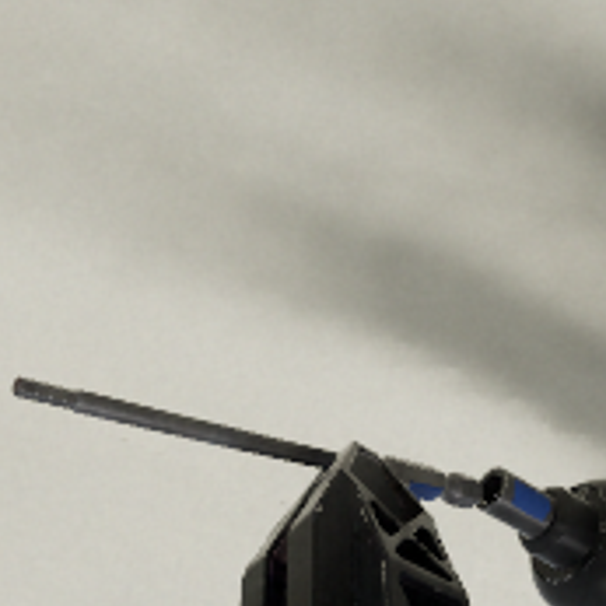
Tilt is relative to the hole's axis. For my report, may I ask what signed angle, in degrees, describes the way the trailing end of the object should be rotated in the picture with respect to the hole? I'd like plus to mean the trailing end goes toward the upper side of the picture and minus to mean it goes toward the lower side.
+11°

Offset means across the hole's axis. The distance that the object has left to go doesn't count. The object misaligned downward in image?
Yes

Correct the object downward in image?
No

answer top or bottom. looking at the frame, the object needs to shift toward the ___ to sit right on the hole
top

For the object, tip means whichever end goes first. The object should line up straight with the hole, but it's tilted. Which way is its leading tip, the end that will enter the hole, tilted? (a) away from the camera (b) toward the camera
a

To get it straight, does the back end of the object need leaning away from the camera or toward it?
Away from the camera

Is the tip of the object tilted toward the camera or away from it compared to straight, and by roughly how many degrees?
Away from the camera, 17°
